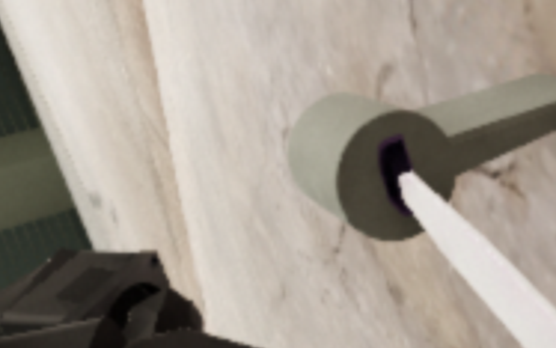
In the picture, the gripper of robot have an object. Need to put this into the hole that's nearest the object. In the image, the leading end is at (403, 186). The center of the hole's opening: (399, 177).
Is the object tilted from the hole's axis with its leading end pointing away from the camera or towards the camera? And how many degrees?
Away, 3 deg
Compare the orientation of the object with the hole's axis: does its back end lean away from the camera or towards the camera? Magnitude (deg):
Towards, 3 deg
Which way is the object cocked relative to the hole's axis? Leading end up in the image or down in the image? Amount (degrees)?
Up, 10 deg
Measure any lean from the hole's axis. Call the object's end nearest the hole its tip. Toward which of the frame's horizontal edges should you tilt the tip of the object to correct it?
Toward the bottom edge
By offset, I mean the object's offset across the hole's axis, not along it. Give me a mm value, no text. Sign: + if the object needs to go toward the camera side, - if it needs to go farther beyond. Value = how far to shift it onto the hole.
-4.7
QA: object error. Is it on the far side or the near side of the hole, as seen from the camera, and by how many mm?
Near side, 4.7 mm
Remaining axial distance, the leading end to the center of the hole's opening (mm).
12.6 mm
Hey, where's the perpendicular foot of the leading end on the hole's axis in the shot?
(420, 188)
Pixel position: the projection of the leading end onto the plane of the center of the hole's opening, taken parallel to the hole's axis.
(382, 176)
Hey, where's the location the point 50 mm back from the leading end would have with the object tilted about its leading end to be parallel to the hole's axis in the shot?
(512, 240)
